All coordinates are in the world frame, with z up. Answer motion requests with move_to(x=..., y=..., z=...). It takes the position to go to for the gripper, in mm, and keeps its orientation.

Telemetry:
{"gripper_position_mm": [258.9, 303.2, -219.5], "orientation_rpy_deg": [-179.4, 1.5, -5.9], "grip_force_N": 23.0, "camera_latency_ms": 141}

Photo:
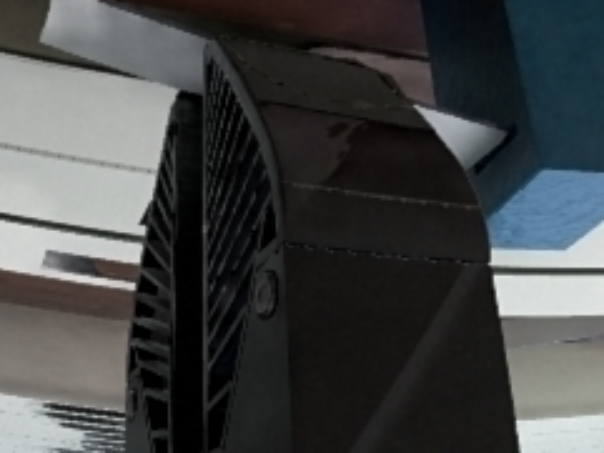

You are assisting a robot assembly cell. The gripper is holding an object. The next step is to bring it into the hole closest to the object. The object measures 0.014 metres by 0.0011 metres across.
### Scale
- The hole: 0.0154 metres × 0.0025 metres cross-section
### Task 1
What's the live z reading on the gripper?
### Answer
-219.5 mm
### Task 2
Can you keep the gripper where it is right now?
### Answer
move_to(x=258.9, y=303.2, z=-219.5)
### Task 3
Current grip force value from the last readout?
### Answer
23.0 N
